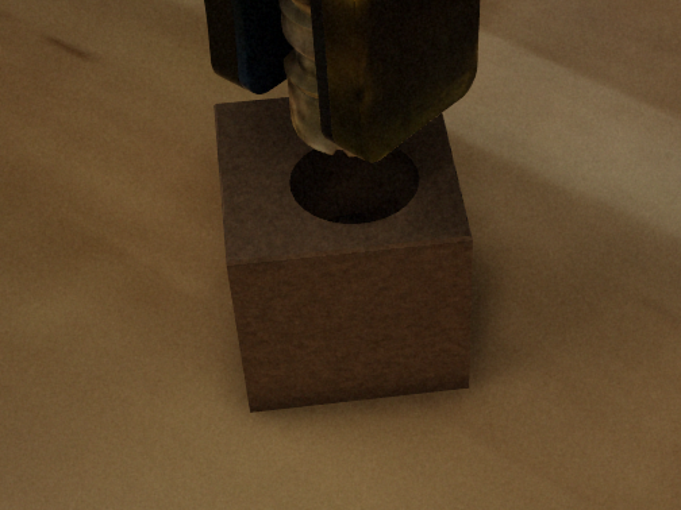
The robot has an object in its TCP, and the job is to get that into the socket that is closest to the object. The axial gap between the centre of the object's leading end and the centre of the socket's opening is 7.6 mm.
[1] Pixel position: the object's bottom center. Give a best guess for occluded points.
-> [353, 122]
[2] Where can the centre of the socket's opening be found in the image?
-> [354, 179]
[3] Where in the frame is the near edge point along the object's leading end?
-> [356, 163]
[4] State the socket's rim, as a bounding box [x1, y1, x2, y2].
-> [289, 138, 419, 224]
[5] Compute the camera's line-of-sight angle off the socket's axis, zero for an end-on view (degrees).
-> 50 degrees
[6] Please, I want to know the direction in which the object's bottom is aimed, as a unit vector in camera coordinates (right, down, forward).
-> [0.03, 0.61, 0.80]
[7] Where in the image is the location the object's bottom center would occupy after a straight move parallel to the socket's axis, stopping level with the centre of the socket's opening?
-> [356, 169]
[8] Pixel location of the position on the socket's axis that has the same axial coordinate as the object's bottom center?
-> [351, 132]
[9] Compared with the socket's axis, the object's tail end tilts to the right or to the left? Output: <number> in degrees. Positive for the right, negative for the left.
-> -1
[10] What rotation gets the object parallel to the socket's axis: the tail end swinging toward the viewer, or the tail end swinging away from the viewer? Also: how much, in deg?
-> Away, 1 degree
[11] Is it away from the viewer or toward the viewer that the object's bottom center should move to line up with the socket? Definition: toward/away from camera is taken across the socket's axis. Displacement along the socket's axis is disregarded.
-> Toward
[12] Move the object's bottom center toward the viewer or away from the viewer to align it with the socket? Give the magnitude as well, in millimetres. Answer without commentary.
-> Toward, 2 mm
